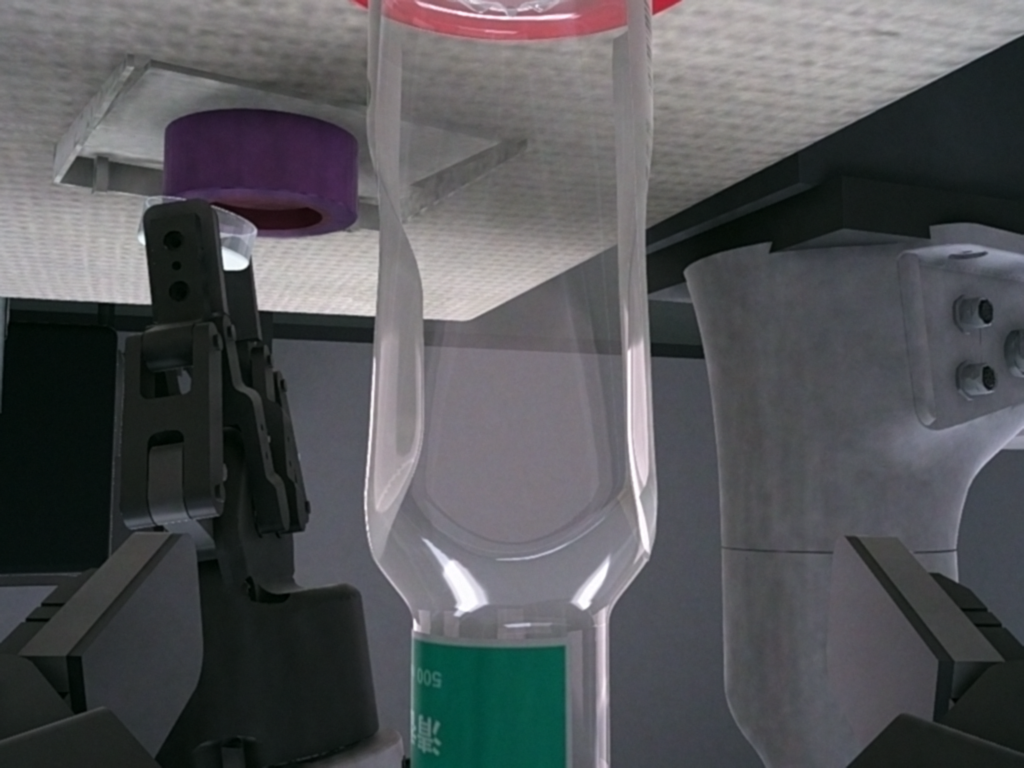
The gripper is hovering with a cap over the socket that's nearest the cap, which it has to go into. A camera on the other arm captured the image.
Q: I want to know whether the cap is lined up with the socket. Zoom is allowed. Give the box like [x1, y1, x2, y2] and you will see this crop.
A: [10, 10, 450, 450]
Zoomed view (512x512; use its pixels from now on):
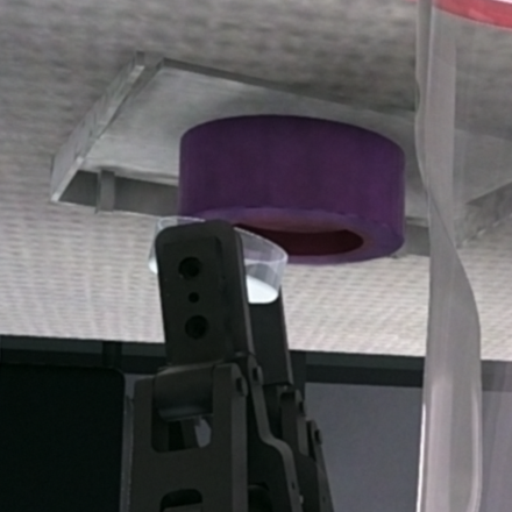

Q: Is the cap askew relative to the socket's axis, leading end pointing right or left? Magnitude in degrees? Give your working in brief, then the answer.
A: Leading end at (223, 240)
10 mm back along its center line: (214, 273)
If it were straight, that would be at (222, 274)
The difference has a component of 7.2 px left
At about 3.61 px/mm, that's 7.2 / 3.61 = 2.0 mm
Its tail end leans asin(2.0 / 10) = 12° that way, so its leading end points right
Answer: 12° right

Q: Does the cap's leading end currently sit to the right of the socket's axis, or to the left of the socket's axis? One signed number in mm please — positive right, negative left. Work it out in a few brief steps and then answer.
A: Leading end at (223, 240), socket at (293, 238)
Gap along the axis ≈ 6.6 mm
Pushed straight in, it lands at (223, 218)
Its miss has a component of 69.7 px left
Scale that way ≈ 3.46 px/mm
Offset = 69.7 / 3.46 = 20.1 mm
Answer: -20.1

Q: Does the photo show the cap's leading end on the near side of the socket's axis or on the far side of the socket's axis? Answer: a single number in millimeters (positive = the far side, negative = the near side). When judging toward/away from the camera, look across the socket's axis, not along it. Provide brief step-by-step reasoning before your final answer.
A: Leading end at (223, 240), socket at (293, 238)
Gap along the axis ≈ 6.6 mm
Pushed straight in, it lands at (223, 218)
Its miss has a component of 16.1 px to the near side
Scale that way ≈ 0.87 px/mm
Offset = 16.1 / 0.87 = 18.5 mm
Answer: -18.5
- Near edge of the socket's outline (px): (295, 220)
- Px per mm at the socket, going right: 3.3
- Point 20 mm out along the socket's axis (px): (291, 302)
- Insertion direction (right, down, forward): [0.00, -0.99, 0.11]
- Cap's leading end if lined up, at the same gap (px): (292, 259)
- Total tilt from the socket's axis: 12°
